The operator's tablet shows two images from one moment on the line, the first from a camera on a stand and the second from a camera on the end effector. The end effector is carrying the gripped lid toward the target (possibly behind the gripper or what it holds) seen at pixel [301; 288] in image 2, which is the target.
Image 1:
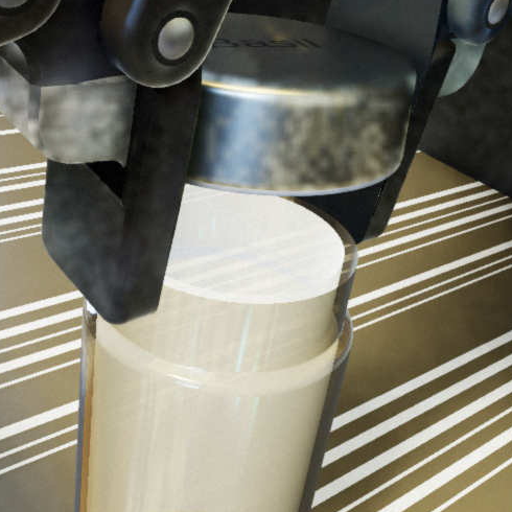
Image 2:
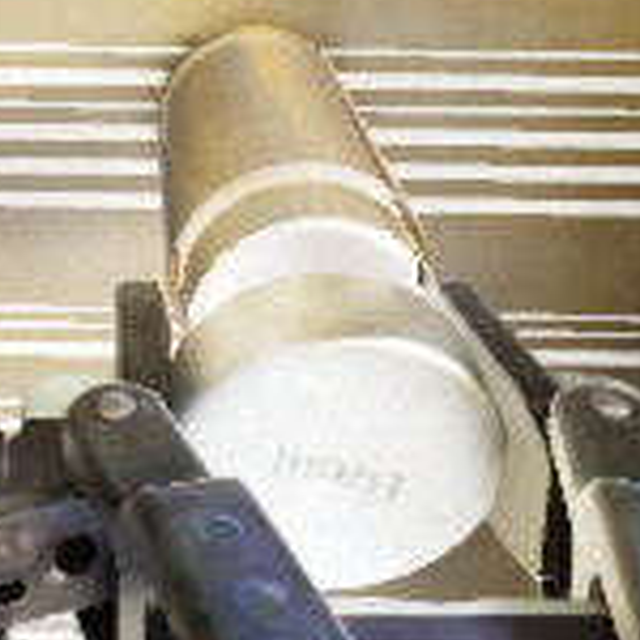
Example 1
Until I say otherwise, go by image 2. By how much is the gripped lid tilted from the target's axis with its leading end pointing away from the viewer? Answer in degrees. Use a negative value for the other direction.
-5

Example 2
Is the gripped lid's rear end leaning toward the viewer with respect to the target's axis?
no
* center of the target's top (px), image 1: x=223, y=299
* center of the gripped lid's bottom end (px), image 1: x=253, y=139
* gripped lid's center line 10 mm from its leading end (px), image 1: x=259, y=71
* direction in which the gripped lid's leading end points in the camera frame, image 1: [-0.12, 0.86, 0.49]
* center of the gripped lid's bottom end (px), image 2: x=316, y=399
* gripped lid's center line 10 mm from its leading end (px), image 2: x=330, y=453
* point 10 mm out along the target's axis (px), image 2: x=312, y=323
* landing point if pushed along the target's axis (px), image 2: x=287, y=293
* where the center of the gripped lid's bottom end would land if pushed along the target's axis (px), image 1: x=230, y=293

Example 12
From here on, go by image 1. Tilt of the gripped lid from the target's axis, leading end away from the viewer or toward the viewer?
toward

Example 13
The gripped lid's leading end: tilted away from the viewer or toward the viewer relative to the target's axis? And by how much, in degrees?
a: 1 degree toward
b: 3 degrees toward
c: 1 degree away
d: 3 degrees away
b
